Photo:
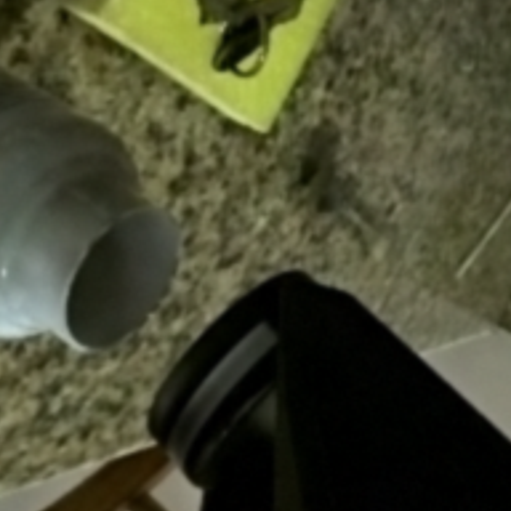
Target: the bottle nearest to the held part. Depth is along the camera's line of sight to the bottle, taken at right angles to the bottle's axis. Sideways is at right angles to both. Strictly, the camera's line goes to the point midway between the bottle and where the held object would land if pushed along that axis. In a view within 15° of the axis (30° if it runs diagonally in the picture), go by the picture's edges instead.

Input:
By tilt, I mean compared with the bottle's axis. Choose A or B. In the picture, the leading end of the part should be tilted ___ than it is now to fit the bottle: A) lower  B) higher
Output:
A

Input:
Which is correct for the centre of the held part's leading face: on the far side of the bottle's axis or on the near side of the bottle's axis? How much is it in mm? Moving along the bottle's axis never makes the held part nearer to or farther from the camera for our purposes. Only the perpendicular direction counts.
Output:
Far side, 5 mm

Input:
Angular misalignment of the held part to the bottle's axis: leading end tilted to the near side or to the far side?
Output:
Near side

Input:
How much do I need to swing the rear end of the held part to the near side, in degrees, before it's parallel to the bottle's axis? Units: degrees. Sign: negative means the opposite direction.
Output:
9.6

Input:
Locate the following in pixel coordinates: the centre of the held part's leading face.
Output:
[230, 352]

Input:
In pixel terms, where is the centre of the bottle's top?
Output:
[125, 279]

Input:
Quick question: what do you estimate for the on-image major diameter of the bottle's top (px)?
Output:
167 px

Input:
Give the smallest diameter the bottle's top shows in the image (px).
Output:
93 px

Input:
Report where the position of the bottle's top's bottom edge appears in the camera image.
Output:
[77, 351]

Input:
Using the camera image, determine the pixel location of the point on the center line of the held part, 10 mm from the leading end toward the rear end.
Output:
[268, 391]

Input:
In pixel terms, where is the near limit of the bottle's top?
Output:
[82, 251]

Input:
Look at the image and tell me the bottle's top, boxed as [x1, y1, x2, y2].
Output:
[59, 205, 181, 353]

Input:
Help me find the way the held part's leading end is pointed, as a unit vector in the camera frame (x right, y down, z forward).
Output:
[-0.69, -0.60, 0.41]

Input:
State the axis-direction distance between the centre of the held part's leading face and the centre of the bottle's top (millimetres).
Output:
25 mm

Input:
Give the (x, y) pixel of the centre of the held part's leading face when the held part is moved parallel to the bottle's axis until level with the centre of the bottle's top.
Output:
[136, 290]

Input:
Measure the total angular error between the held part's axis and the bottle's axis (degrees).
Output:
14.9°
